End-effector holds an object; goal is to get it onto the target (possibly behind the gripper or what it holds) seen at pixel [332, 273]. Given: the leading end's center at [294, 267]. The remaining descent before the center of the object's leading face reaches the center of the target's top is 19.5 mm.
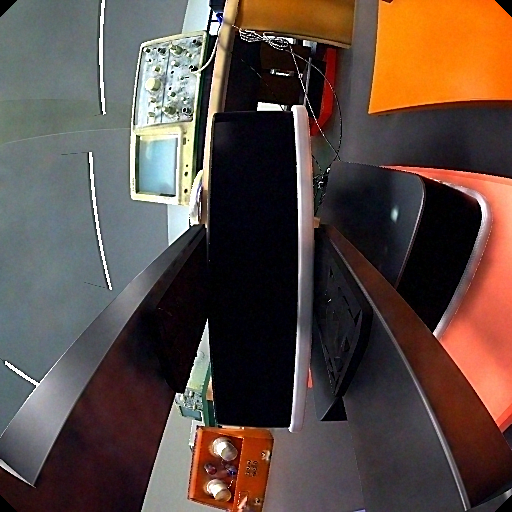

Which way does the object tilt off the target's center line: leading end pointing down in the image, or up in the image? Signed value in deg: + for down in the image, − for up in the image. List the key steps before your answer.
Leading end at [294, 267]
30 mm back along its center line: [233, 267]
If it were straight, that would be at [233, 259]
The difference has a component of 8.5 px down in the image
At about 2.06 px/mm, that's 8.5 / 2.06 = 4.1 mm
Its back end leans asin(4.1 / 30) = 8° that way, so its leading end points up in the image
So: -8
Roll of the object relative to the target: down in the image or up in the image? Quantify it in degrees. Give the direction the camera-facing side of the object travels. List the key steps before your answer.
Across its leading end, its midline runs from [291, 372] to [292, 157]
Matched to the target, that would run from [288, 349] to [298, 147]
So it's rolled about 23° up in the image
So: Up, 23°
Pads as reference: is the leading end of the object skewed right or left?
Right
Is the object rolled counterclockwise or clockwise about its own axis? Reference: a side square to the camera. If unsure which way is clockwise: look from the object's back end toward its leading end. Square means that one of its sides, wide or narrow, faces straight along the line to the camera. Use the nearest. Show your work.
Across its leading end, its midline runs from [291, 372] to [292, 157]
Square to the camera, that would run from [292, 375] to [292, 159]
So it's rolled about 4° clockwise
So: Clockwise
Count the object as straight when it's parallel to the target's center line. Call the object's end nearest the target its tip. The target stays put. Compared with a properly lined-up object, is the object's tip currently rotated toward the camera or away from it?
The tip is rotated 2° toward the camera.
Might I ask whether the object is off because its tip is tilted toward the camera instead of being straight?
Yes
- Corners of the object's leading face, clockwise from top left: [309, 94], [305, 442], [284, 338], [285, 185]
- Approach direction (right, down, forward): [0.99, 0.14, -0.01]
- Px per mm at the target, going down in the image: 2.0
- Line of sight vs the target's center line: 72°
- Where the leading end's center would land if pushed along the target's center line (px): [332, 272]
